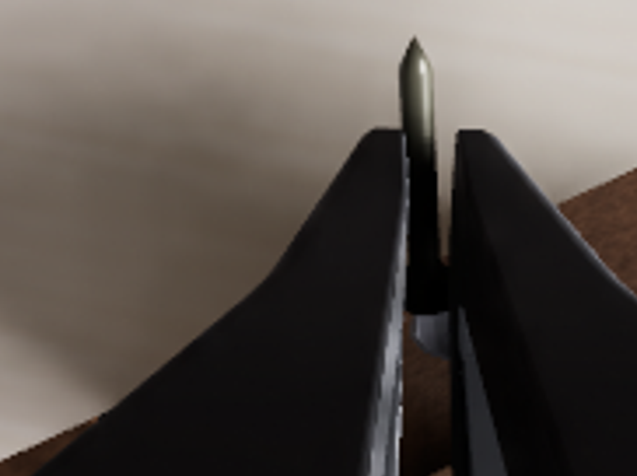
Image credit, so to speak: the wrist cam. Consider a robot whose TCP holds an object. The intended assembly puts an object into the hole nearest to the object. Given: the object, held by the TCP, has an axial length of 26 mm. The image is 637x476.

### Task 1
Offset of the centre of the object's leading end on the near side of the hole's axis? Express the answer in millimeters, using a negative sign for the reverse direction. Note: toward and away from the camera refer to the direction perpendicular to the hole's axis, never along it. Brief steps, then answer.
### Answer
Leading end at (425, 292), hole at (464, 322)
Gap along the axis ≈ 7.0 mm
Pushed straight in, it lands at (438, 354)
Its miss has a component of 26.7 px to the near side
Scale that way ≈ 7.54 px/mm
Offset = 26.7 / 7.54 = 3.5 mm
Answer: 3.5
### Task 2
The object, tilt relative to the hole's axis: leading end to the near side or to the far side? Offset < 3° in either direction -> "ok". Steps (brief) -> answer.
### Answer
Leading end at (425, 292)
20 mm back along its center line: (416, 96)
If it were straight, that would be at (384, 96)
The difference has a component of 3.9 px to the near side
At about 6.48 px/mm, that's 3.9 / 6.48 = 0.6 mm
Its rear end leans asin(0.6 / 20) = 2° that way, so its leading end points to the far side
Answer: ok
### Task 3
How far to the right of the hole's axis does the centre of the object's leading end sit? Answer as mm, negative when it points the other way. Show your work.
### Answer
Leading end at (425, 292), hole at (464, 322)
Gap along the axis ≈ 7.0 mm
Pushed straight in, it lands at (438, 354)
Its miss has a component of 31.5 px left
Scale that way ≈ 11.2 px/mm
Offset = 31.5 / 11.2 = 2.8 mm
Answer: -2.8
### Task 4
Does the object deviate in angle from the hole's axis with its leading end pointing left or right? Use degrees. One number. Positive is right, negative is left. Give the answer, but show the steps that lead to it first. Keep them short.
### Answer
Leading end at (425, 292)
20 mm back along its center line: (416, 96)
If it were straight, that would be at (384, 96)
The difference has a component of 31.5 px right
At about 12.58 px/mm, that's 31.5 / 12.58 = 2.5 mm
Its rear end leans asin(2.5 / 20) = 7° that way, so its leading end points left
Answer: -7
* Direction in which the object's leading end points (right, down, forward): [0.07, 0.88, 0.47]
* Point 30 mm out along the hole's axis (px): (408, 36)
